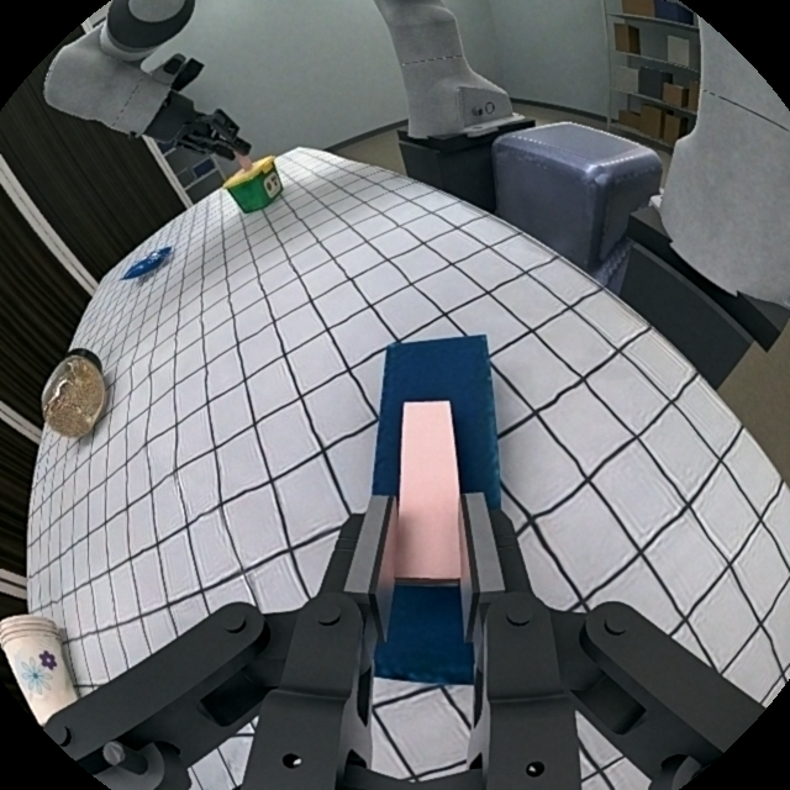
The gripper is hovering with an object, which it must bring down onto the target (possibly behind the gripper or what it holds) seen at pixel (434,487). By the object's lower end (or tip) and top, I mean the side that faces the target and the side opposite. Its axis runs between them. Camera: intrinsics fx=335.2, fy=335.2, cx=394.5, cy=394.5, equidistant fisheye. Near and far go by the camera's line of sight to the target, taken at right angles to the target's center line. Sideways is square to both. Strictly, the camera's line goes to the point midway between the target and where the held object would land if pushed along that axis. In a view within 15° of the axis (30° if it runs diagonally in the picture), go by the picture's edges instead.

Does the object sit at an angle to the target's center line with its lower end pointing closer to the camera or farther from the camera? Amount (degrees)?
Closer, 9.9°

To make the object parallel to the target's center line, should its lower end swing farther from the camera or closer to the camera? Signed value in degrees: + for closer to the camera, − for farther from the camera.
-9.9

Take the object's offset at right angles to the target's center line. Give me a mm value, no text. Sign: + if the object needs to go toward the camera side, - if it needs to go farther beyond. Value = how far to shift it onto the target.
-3.5

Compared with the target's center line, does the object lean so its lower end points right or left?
Left

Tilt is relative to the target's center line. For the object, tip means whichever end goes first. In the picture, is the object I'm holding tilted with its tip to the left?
Yes

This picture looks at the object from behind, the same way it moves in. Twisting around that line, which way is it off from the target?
Counterclockwise.

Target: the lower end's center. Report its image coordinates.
(428, 484)

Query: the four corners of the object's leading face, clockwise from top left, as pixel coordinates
(405, 410), (450, 408), (459, 586), (394, 586)

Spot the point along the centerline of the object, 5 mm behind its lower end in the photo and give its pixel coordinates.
(427, 477)

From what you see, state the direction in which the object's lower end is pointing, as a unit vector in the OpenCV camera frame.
[0.12, 0.72, 0.68]

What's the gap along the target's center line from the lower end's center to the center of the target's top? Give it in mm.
16.6 mm

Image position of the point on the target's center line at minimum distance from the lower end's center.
(427, 474)

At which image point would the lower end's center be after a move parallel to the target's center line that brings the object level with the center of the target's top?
(434, 496)
